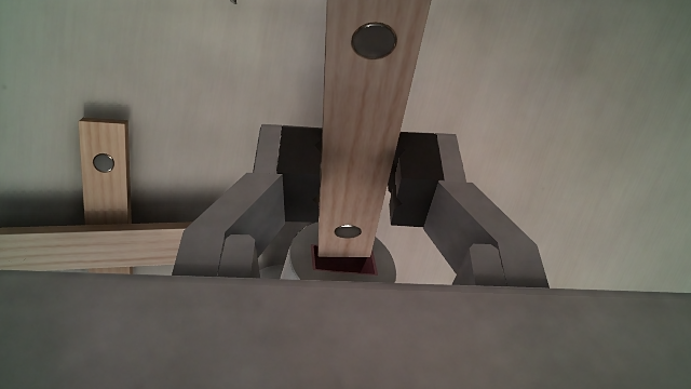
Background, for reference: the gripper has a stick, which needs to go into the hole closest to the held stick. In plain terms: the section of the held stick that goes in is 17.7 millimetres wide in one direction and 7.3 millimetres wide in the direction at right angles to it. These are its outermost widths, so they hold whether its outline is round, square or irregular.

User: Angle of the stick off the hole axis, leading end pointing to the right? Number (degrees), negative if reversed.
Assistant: 7

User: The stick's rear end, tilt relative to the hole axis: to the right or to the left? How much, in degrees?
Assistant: Left, 7 deg

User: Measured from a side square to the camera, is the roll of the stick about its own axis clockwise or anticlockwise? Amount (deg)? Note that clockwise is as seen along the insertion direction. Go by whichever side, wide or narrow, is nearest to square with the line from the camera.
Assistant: Anticlockwise, 7 deg

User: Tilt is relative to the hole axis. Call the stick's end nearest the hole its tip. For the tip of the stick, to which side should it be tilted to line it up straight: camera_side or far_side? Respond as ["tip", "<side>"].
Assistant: ["tip", "camera_side"]

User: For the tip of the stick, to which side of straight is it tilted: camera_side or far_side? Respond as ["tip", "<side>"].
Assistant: ["tip", "far_side"]
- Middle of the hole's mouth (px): x=344, y=259
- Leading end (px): x=344, y=247
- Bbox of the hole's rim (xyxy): [313, 245, 375, 274]
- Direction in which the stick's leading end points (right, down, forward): [-0.06, 0.55, 0.83]
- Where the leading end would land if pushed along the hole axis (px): x=339, y=258
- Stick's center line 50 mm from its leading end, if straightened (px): x=393, y=126
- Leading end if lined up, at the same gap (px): x=348, y=248
